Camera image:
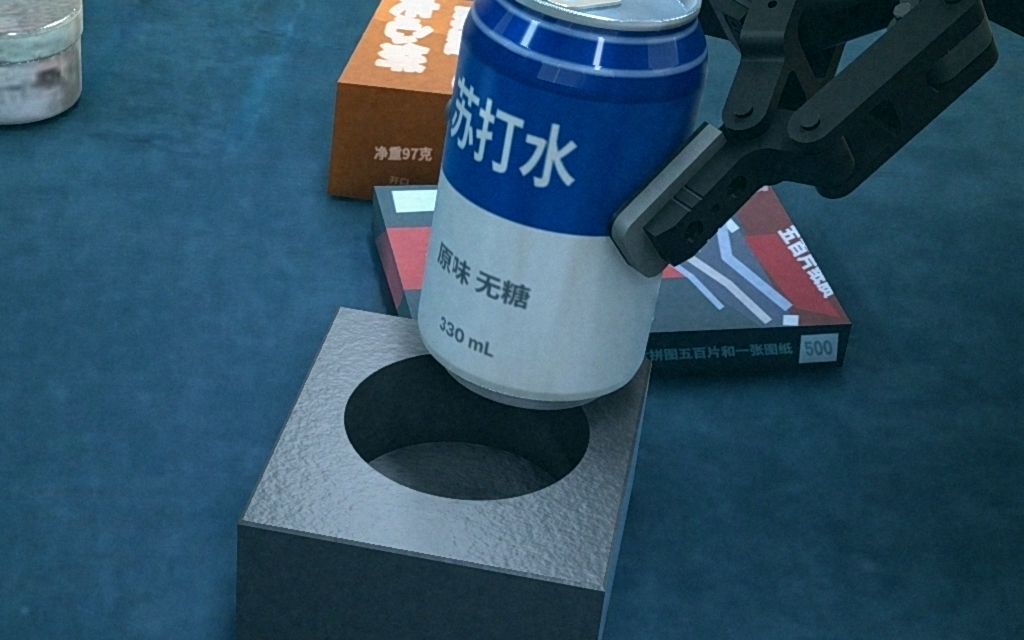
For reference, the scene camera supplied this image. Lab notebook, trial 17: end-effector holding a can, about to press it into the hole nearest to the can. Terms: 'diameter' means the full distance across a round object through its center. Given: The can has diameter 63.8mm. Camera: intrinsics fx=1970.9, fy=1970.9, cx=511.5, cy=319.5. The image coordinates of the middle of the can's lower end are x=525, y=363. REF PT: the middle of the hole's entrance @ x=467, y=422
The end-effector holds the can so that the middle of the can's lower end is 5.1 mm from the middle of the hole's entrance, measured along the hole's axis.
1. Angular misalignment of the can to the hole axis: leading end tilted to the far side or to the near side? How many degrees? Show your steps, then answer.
Leading end at x=525, y=363
50 mm back along its center line: x=555, y=205
If it were straight, that would be at x=542, y=209
The difference has a component of 6.9 px to the far side
At about 1.88 px/mm, that's 6.9 / 1.88 = 3.7 mm
Its top leans asin(3.7 / 50) = 4° that way, so its leading end points to the near side
Answer: Near side, 4°

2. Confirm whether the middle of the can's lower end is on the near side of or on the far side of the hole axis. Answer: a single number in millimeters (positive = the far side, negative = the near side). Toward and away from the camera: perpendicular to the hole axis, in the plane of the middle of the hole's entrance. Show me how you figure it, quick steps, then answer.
Leading end at x=525, y=363, hole at x=467, y=422
Gap along the axis ≈ 5.1 mm
Pushed straight in, it lands at x=523, y=378
Its miss has a component of 49.8 px to the far side
Scale that way ≈ 2.12 px/mm
Offset = 49.8 / 2.12 = 23.5 mm
Answer: +23.5

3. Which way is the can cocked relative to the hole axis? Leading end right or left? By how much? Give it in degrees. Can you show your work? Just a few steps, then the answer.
Leading end at x=525, y=363
50 mm back along its center line: x=555, y=205
If it were straight, that would be at x=542, y=209
The difference has a component of 12.3 px right
At about 3.75 px/mm, that's 12.3 / 3.75 = 3.3 mm
Its top leans asin(3.3 / 50) = 4° that way, so its leading end points left
Answer: Left, 4°
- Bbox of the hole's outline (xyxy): [343, 352, 589, 500]
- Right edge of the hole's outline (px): x=589, y=435
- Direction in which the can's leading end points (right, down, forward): [-0.16, 0.86, 0.49]
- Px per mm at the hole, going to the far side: 2.2
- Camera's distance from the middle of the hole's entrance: 53.6 cm
